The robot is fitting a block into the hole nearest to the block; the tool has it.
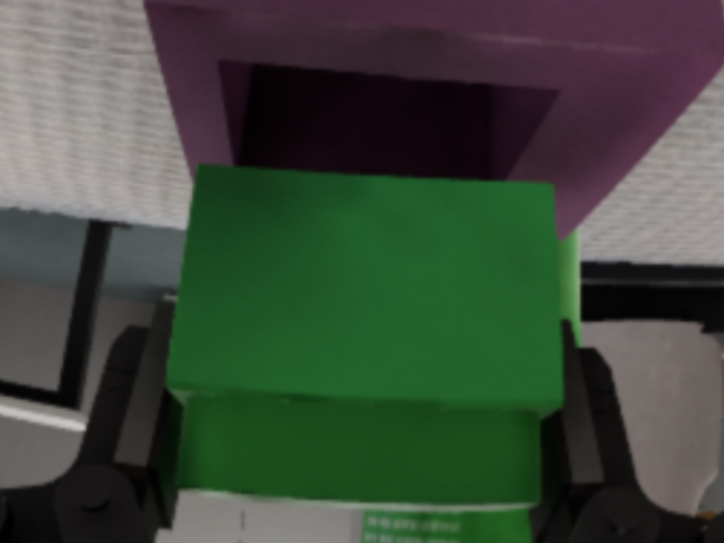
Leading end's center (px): (367, 236)
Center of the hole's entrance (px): (376, 143)
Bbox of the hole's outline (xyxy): [216, 59, 561, 201]
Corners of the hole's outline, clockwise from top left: (216, 59), (561, 89), (491, 201), (235, 180)
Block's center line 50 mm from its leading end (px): (354, 490)
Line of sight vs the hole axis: 66°
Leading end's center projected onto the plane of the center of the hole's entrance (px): (373, 142)
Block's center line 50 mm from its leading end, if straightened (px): (348, 490)

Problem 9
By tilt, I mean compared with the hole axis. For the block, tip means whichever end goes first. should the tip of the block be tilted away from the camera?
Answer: no
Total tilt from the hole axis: 3°
